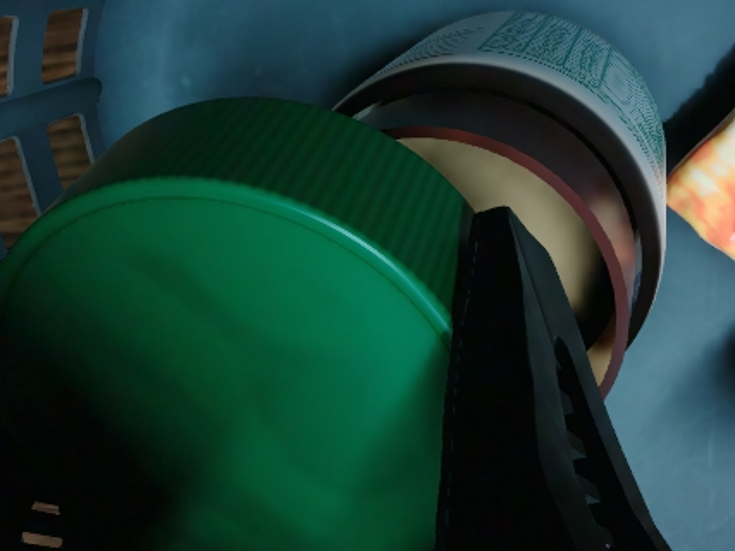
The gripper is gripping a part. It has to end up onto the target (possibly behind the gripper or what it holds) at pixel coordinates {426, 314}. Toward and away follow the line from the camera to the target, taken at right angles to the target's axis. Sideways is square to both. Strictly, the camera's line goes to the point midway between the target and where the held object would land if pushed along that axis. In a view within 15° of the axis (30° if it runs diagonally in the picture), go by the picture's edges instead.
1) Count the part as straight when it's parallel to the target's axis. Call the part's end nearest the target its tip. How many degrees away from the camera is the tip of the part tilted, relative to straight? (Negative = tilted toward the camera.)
-3°
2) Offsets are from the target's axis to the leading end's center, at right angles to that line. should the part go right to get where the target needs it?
yes
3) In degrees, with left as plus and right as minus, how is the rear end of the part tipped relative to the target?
-7°
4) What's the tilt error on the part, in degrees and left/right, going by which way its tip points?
7° left
